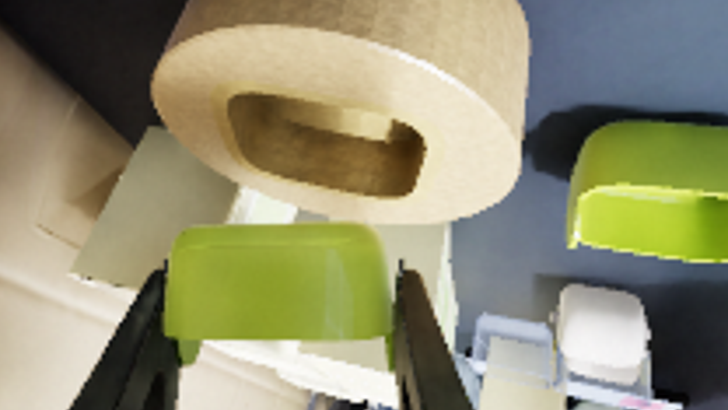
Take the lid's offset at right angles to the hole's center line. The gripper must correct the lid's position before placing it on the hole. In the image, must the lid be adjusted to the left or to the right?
To the right
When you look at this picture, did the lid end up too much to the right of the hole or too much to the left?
left
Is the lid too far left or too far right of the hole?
left
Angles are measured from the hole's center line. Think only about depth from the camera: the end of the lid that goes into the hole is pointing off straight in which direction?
Toward the camera
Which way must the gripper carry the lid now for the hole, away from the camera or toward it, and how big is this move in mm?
Away from the camera, 3.6 mm.
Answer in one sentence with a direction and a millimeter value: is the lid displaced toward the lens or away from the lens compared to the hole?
It is displaced 3.6 mm toward the lens.
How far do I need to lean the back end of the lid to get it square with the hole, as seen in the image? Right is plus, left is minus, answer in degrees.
-17°
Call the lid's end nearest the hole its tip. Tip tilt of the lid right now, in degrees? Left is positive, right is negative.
+17°
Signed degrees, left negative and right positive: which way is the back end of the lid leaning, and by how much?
+17°
